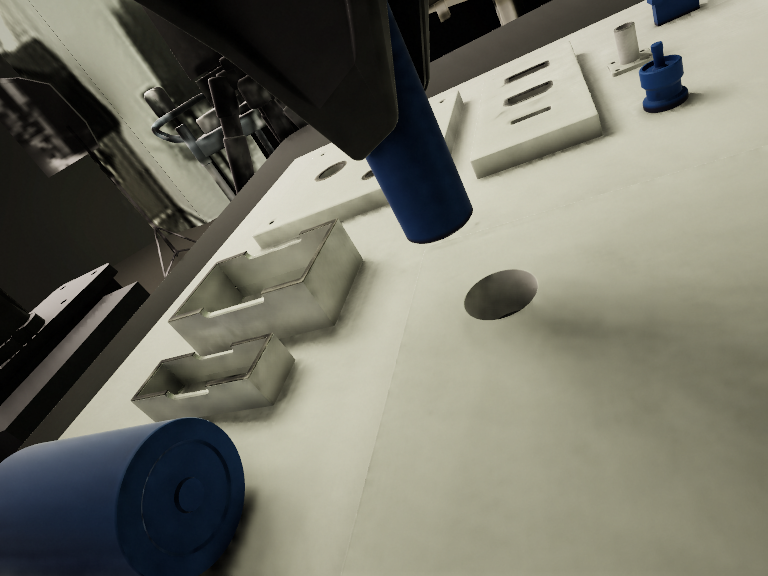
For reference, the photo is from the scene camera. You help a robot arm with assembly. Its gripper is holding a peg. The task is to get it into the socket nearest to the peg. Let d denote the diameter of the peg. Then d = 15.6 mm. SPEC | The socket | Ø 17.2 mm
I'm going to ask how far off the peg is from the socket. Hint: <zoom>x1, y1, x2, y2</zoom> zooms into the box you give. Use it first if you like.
<zoom>300, 30, 640, 370</zoom>
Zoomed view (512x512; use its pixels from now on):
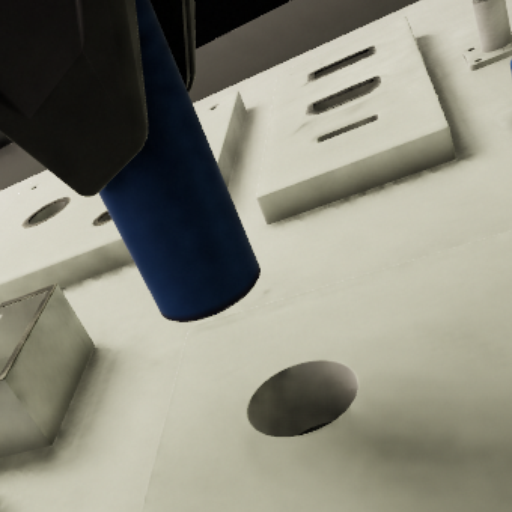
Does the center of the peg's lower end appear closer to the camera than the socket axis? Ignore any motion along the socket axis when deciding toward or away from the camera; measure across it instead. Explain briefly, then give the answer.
Bottom at (210, 291), socket at (300, 396)
Gap along the axis ≈ 21.3 mm
Pushed straight in, it lands at (262, 398)
Its miss has a component of 13.5 px farther from the camera
Scale that way ≈ 3.78 px/mm
Offset = 13.5 / 3.78 = 3.6 mm
Final answer: no
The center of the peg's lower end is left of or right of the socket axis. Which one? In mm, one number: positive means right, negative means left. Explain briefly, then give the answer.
Bottom at (210, 291), socket at (300, 396)
Gap along the axis ≈ 21.3 mm
Pushed straight in, it lands at (262, 398)
Its miss has a component of 36.0 px left
Scale that way ≈ 6.45 px/mm
Offset = 36.0 / 6.45 = 5.6 mm
Final answer: -5.6
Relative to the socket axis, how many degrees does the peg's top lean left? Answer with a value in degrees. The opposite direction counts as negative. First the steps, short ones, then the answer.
Bottom at (210, 291)
20 mm back along its center line: (152, 166)
If it were straight, that would be at (150, 168)
The difference has a component of 1.9 px right
At about 7.73 px/mm, that's 1.9 / 7.73 = 0.2 mm
Its top leans asin(0.2 / 20) = 1° that way, so its bottom points left
Final answer: -1
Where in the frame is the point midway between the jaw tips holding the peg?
(147, 135)
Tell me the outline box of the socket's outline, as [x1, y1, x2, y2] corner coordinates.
[248, 360, 357, 436]
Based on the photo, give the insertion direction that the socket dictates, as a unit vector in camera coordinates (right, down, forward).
[0.45, 0.74, 0.50]
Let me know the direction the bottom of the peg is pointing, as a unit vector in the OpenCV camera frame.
[0.44, 0.75, 0.49]
